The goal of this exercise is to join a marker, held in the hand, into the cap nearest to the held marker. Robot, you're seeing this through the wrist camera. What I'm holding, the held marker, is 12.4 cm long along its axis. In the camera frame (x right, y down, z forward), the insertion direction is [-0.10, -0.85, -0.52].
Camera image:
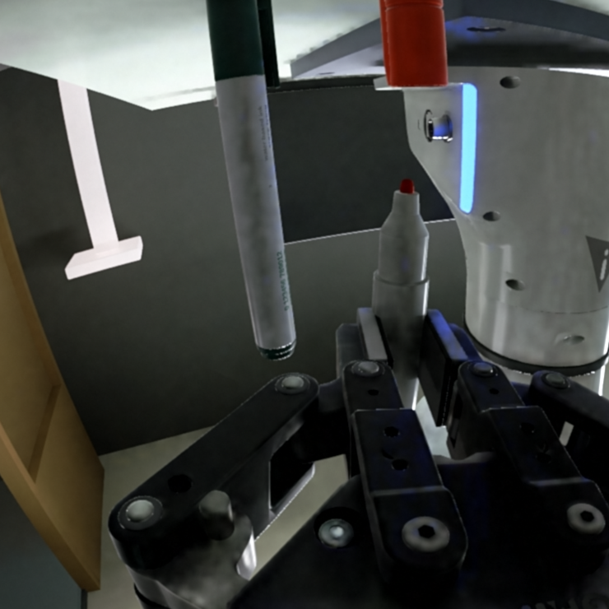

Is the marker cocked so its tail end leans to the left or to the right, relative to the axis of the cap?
Left
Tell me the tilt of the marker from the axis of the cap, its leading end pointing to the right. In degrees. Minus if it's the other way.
6
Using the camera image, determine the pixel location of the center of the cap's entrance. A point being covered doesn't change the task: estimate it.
(419, 85)
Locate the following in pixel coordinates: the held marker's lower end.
(407, 179)
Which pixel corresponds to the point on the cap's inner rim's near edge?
(419, 84)
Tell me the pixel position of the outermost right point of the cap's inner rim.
(444, 85)
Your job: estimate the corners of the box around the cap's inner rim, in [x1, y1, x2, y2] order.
[394, 84, 444, 86]
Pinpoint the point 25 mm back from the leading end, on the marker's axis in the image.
(402, 259)
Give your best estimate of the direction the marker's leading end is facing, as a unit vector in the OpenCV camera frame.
[0.00, -0.84, -0.54]
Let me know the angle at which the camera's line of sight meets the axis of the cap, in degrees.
88 deg
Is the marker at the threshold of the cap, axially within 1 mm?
No
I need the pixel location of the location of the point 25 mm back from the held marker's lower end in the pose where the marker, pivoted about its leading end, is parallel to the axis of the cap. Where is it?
(410, 260)
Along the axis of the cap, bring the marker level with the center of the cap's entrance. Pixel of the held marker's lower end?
(401, 85)
